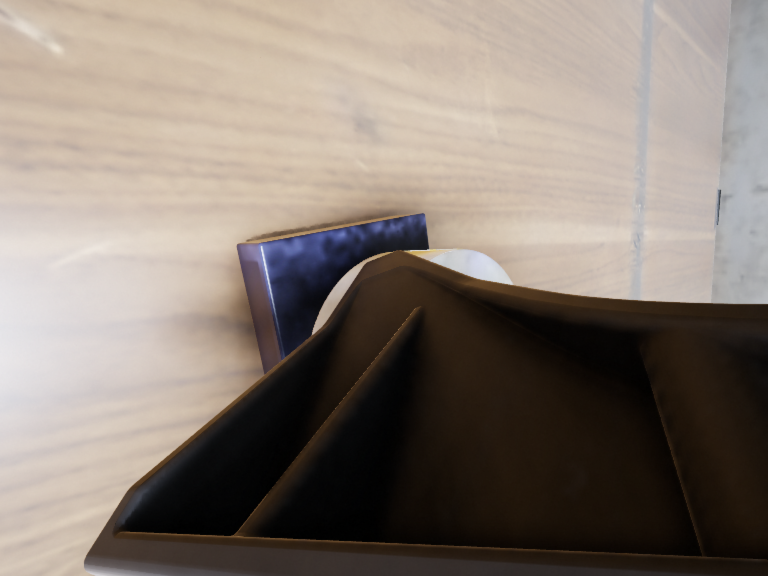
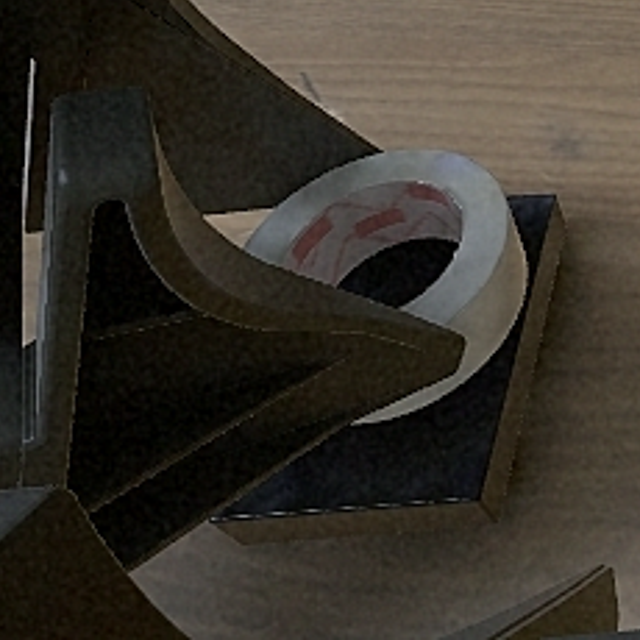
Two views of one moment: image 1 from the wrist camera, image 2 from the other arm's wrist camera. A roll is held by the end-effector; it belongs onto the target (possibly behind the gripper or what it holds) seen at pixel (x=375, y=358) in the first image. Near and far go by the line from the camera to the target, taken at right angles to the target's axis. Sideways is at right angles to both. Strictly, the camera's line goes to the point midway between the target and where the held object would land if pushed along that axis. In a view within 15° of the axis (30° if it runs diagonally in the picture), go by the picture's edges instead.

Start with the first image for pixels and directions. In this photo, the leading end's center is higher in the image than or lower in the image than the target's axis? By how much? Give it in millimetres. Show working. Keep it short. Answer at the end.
Leading end at [395, 354], target at [375, 358]
Gap along the axis ≈ 10.3 mm
Pushed straight on, it lands at [376, 348]
Its miss has a component of 10.4 px toward the top of the picture
Scale that way ≈ 2.94 px/mm
Offset = 10.4 / 2.94 = 3.5 mm
Answer: 3.5 mm higher
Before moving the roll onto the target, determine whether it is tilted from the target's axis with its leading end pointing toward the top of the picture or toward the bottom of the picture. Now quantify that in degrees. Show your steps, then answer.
Leading end at [395, 354]
10 mm back along its center line: [418, 359]
If it were straight, that would be at [417, 360]
The difference has a component of 1.5 px toward the top of the picture
At about 3.3 px/mm, that's 1.5 / 3.3 = 0.5 mm
Its back end leans asin(0.5 / 10) = 3° that way, so its leading end points toward the bottom of the picture
Answer: 3° down
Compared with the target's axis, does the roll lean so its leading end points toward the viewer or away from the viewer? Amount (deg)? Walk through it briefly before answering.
If it were straight, the roll would be seen about 43° from end-on
It's seen about 44° from end-on
Its back end leans 44 - 43 = 1° away from the viewer, so its leading end points toward the viewer
Answer: 1° toward
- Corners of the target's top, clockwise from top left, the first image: [257, 242], [426, 211], [453, 435], [316, 528]
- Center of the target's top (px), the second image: [408, 331]
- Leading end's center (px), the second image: [404, 302]
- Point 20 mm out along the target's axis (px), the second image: [383, 297]
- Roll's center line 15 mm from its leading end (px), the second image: [389, 273]
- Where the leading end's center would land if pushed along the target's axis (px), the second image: [415, 319]
